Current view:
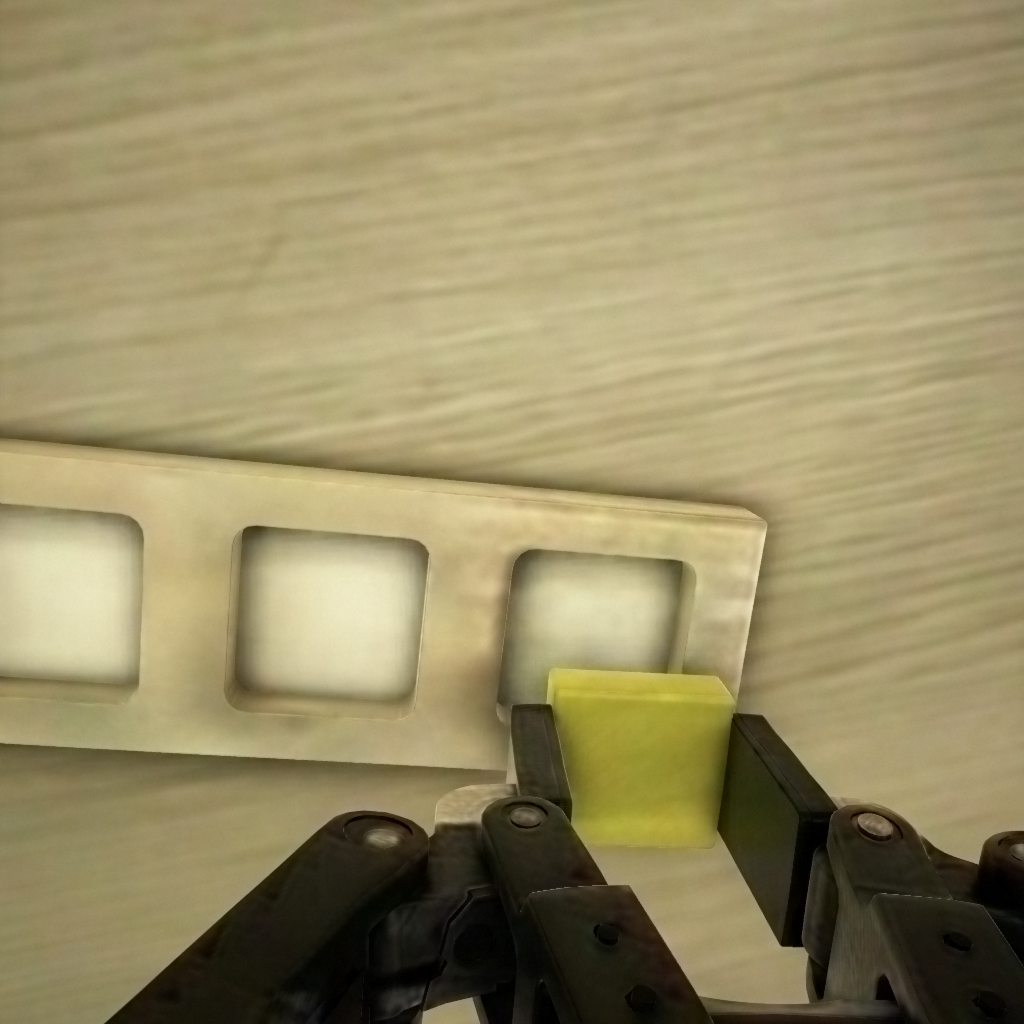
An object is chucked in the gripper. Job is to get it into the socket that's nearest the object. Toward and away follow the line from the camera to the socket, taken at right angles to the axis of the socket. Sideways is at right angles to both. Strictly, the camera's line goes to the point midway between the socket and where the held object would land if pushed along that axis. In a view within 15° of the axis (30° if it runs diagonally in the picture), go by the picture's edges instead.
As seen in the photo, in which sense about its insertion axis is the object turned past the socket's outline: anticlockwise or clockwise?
anticlockwise
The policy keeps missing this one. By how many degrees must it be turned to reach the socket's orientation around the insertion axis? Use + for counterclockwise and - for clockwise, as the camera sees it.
-2°
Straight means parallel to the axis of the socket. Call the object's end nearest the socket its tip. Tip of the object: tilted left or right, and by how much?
Right by 2°
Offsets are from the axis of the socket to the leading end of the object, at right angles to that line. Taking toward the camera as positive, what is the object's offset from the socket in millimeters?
-17.0 mm
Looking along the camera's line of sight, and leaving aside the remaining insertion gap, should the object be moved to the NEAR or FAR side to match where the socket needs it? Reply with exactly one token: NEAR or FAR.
NEAR
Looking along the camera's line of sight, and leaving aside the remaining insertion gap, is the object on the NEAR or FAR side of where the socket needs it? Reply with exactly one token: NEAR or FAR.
FAR
